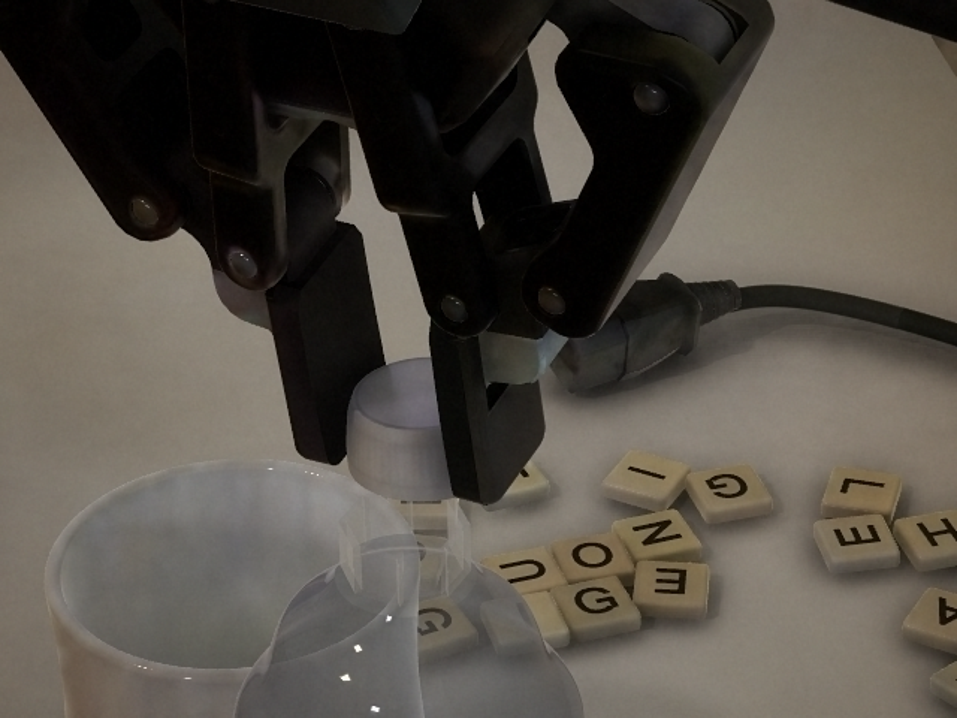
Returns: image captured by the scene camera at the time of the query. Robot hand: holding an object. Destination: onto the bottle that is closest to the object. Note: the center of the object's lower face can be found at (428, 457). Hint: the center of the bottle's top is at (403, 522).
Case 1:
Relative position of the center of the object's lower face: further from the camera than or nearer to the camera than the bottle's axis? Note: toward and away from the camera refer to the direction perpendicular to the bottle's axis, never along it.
further

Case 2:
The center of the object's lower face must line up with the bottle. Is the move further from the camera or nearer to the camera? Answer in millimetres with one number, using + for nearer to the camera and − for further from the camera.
5.9

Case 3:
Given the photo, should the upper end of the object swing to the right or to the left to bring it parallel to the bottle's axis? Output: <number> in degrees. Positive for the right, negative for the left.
3

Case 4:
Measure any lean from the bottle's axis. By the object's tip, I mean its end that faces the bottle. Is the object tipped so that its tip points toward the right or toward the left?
Its tip points toward the right.

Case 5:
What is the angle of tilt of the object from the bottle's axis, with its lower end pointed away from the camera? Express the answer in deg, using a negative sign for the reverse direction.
-2

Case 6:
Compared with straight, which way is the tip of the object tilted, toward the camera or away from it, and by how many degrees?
Toward the camera, 2°
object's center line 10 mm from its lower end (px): (425, 408)
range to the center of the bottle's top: 57.0 cm
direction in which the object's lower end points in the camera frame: [0.06, 0.86, 0.50]
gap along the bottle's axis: 9.3 mm
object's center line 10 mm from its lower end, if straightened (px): (427, 408)
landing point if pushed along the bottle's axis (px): (430, 502)
